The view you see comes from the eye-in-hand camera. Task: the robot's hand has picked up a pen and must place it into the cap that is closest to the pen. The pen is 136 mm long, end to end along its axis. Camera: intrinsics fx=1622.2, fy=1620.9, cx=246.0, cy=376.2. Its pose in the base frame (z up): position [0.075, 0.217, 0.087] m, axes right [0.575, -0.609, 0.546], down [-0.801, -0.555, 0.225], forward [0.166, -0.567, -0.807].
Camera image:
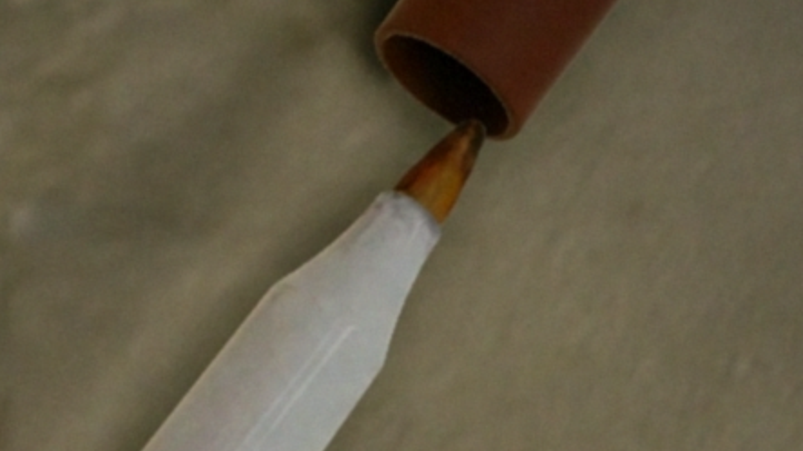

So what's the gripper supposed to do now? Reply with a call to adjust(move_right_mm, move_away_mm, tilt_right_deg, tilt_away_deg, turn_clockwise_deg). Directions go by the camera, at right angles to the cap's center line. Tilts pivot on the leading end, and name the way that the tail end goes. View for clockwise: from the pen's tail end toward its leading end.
adjust(-3.0, 2.3, 0, 5, 0)
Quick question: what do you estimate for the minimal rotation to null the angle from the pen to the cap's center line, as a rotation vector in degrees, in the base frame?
[0, -4, 3]
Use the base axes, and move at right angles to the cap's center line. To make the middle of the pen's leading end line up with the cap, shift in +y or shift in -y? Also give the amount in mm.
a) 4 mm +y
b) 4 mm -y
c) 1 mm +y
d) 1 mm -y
c
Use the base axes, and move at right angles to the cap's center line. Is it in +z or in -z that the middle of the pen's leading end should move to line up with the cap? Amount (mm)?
-z, 4 mm
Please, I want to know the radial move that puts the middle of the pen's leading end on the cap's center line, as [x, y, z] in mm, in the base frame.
[0.1, 1.1, -3.6]
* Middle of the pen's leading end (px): (478, 123)
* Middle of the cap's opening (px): (445, 86)
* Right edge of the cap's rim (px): (506, 131)
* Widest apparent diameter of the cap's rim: 150 px
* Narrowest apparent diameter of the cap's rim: 54 px
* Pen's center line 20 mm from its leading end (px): (285, 381)
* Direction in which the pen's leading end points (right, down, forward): [0.59, -0.78, 0.23]
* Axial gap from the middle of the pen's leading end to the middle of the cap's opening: 2 mm
